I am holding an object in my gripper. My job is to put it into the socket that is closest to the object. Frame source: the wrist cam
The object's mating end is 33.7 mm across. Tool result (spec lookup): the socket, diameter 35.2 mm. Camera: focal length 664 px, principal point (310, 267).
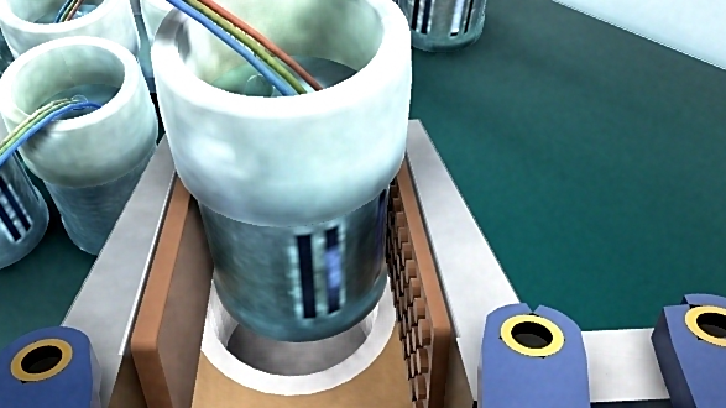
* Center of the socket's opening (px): (293, 298)
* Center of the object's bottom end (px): (301, 269)
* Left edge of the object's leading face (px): (214, 276)
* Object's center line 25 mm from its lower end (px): (292, 177)
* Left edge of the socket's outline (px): (207, 303)
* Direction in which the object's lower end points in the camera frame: [0.04, 0.62, 0.79]
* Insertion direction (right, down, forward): [0.02, 0.56, 0.83]
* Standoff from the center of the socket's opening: 0.0098 m
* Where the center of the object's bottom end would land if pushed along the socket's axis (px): (302, 296)
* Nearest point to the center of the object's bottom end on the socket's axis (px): (291, 271)
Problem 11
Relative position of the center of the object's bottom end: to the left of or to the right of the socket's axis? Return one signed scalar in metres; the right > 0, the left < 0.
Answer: 0.0019
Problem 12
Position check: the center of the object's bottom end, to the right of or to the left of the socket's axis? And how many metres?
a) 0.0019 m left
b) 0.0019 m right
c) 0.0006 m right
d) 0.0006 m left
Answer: b
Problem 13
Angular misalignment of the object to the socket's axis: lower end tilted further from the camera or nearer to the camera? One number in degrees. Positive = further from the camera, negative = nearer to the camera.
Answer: -4
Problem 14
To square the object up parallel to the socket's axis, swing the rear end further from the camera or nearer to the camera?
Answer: Nearer
